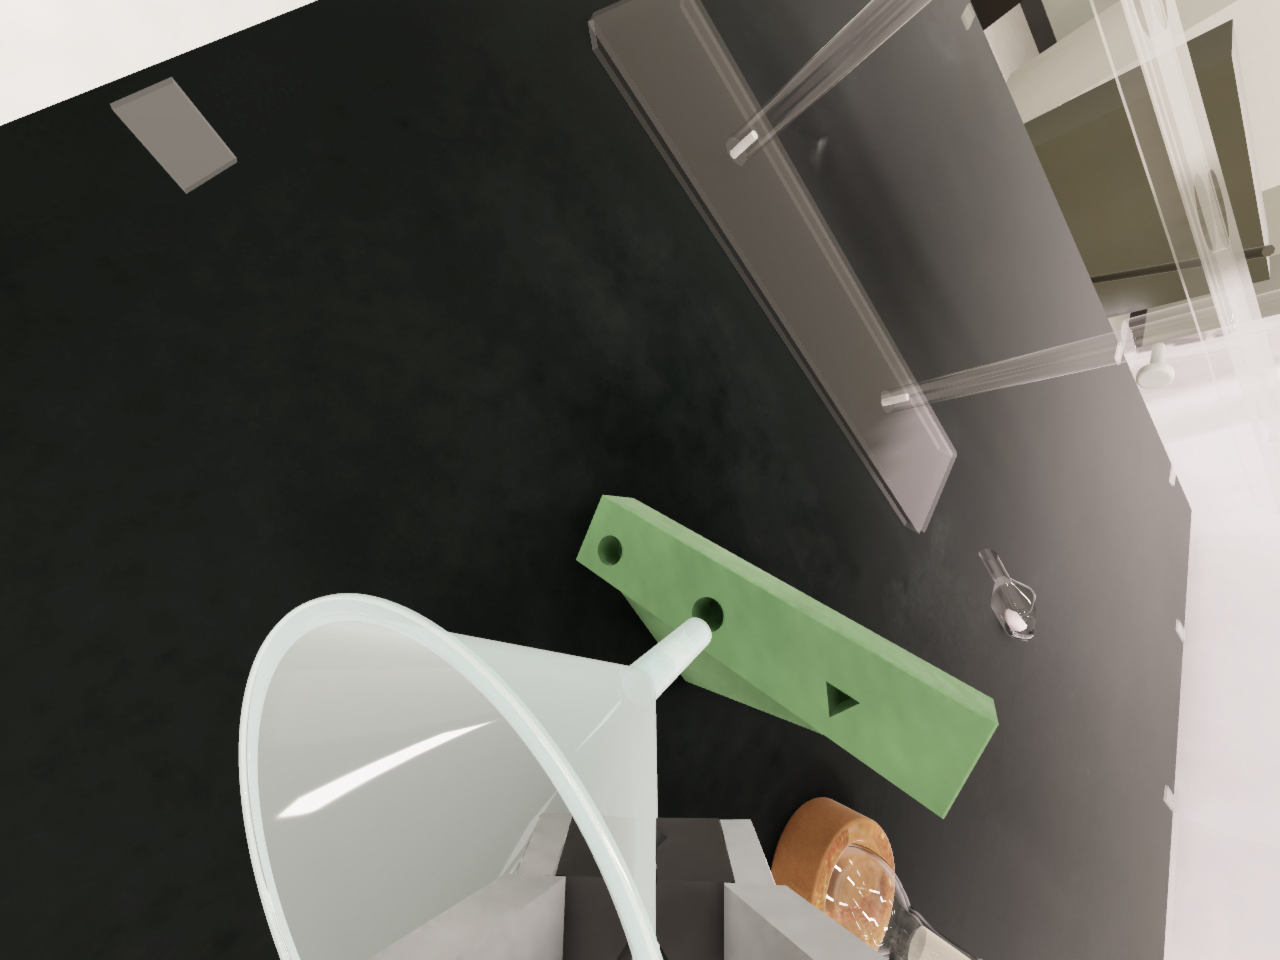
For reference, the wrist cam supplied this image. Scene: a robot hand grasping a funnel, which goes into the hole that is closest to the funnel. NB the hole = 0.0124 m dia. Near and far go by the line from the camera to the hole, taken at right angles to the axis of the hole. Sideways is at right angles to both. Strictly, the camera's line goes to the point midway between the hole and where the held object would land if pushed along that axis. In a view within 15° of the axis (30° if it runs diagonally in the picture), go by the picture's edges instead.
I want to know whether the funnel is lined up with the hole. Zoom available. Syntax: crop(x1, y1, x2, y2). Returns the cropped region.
crop(630, 560, 780, 710)
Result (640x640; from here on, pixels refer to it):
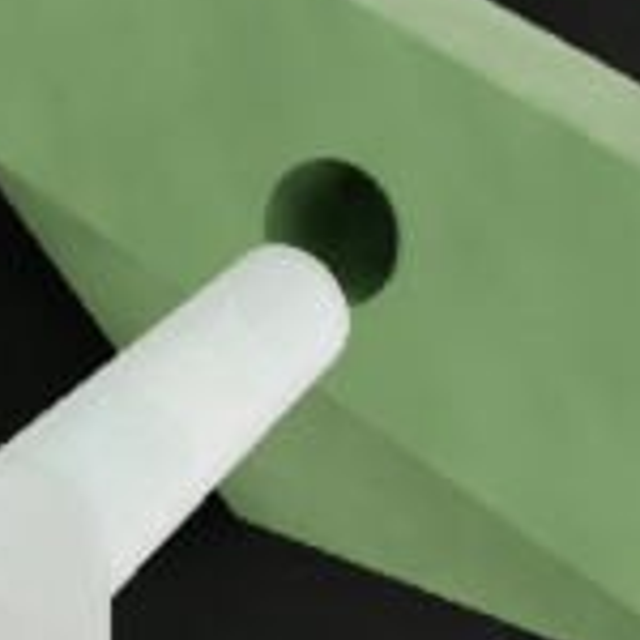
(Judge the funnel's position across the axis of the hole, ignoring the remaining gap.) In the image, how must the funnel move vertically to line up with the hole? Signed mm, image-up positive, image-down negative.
+4.4 mm
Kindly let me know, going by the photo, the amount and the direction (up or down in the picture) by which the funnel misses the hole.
Down, 4.4 mm
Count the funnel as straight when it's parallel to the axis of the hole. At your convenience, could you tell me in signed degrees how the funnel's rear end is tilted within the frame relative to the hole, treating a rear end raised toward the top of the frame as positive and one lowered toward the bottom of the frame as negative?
-11°
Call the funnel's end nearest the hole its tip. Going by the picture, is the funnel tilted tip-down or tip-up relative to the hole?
tip-up
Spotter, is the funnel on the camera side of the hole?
Yes
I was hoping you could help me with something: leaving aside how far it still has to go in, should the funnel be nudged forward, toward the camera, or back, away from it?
back
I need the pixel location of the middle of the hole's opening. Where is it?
(330, 232)
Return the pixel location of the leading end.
(286, 309)
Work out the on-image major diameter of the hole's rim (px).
154
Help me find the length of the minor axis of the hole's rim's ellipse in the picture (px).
131
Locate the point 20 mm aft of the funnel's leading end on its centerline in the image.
(173, 413)
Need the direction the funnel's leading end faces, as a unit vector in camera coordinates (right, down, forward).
[0.50, -0.09, 0.86]
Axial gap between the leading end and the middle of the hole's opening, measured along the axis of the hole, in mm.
14.1 mm
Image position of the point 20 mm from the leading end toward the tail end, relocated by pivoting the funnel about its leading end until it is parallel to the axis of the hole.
(160, 357)
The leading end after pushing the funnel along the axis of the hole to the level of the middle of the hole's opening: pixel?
(361, 280)
